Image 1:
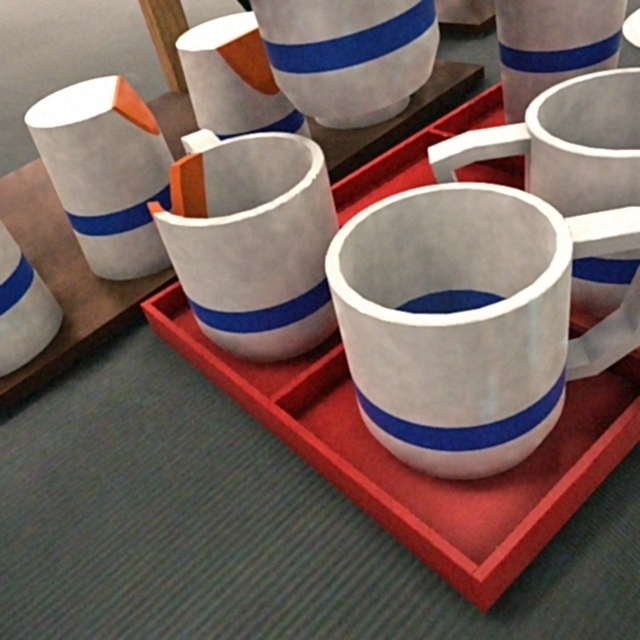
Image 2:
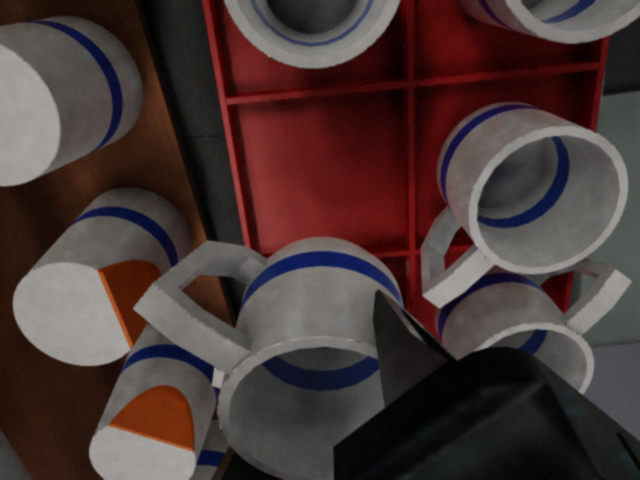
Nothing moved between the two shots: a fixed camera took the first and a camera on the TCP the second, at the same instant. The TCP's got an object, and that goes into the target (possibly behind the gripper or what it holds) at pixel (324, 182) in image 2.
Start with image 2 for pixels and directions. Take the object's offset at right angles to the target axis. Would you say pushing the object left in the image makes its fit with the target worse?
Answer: Yes
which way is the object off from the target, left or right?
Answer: left
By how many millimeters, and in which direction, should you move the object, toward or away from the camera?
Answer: 25.3 mm toward the camera
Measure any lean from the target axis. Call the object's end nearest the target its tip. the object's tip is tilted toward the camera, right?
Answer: yes
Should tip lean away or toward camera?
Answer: away
